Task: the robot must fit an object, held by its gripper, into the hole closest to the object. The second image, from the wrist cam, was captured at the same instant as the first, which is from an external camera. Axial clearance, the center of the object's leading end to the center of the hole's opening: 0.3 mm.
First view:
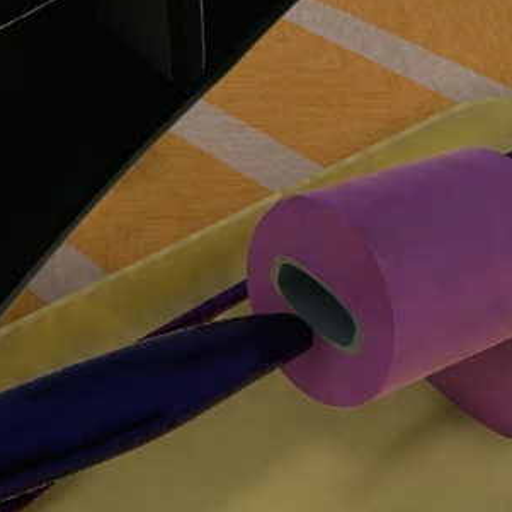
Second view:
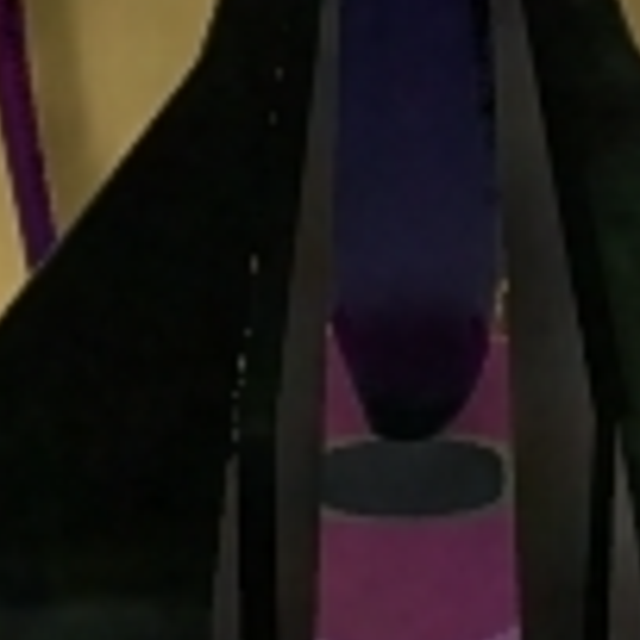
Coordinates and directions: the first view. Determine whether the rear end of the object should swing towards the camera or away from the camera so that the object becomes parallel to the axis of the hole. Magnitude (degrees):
towards, 3°
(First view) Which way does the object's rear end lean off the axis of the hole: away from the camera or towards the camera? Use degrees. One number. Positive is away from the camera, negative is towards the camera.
+3
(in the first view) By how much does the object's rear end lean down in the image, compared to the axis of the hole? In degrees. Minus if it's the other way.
0
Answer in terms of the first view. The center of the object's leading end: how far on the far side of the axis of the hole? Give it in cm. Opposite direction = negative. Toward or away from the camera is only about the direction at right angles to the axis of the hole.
+0.36
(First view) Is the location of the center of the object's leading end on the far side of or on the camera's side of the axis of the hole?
far side
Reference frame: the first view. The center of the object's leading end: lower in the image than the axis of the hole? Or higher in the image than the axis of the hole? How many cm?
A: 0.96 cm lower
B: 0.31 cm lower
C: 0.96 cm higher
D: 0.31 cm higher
B
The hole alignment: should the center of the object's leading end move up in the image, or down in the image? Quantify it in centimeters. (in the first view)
up, 0.31 cm
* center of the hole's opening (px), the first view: (315, 304)
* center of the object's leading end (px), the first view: (307, 326)
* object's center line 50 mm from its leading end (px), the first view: (44, 427)
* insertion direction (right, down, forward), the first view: [0.77, -0.25, 0.58]
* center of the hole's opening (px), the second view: (407, 477)
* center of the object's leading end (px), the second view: (407, 432)
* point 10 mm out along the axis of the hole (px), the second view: (404, 436)
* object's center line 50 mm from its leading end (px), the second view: (404, 168)
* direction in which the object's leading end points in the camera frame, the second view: [-0.01, 0.61, 0.79]
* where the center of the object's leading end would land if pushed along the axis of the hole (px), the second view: (407, 433)
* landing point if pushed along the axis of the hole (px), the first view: (309, 326)
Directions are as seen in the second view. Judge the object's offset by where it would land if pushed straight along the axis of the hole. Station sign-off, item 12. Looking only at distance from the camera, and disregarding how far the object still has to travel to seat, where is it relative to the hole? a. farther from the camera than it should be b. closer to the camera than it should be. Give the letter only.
a
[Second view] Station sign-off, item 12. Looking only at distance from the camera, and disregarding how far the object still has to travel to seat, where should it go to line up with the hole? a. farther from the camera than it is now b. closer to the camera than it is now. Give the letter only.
b
